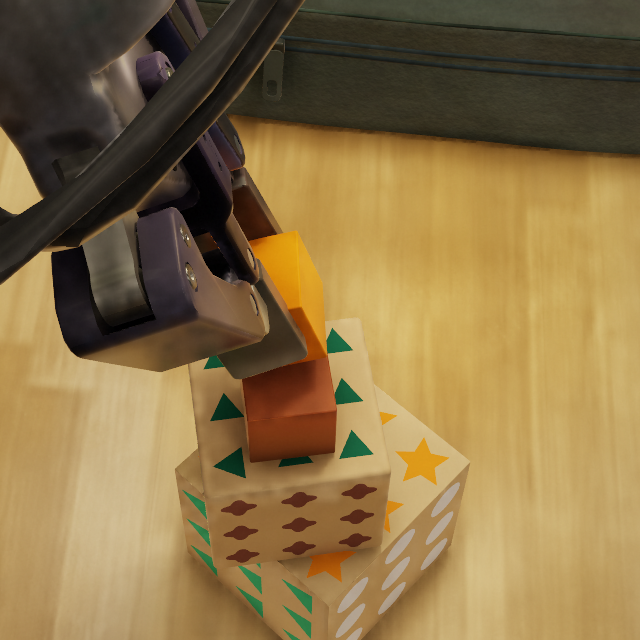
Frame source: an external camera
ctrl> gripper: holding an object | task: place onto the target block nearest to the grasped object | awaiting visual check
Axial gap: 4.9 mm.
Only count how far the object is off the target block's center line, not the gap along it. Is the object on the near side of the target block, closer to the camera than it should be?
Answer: No
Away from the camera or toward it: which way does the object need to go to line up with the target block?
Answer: toward
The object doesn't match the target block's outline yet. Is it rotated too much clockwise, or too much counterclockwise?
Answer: It's rotated too much clockwise.
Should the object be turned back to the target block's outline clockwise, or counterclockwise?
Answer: counterclockwise
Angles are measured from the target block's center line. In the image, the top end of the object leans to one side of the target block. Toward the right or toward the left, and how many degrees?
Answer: Toward the left, 17°
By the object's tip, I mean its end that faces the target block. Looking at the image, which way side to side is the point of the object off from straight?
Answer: Right
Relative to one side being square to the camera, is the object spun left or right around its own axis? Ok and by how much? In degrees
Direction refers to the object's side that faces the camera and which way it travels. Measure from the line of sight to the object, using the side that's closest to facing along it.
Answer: Left, 21°
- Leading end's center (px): [281, 328]
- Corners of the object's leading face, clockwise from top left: [237, 300], [322, 282], [327, 358], [238, 375]
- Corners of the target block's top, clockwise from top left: [236, 341], [324, 331], [338, 411], [247, 421]
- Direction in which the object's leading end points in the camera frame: [0.27, 0.54, 0.80]
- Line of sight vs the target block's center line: 30°
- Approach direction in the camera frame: [-0.02, 0.53, 0.85]
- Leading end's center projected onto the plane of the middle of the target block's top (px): [281, 337]
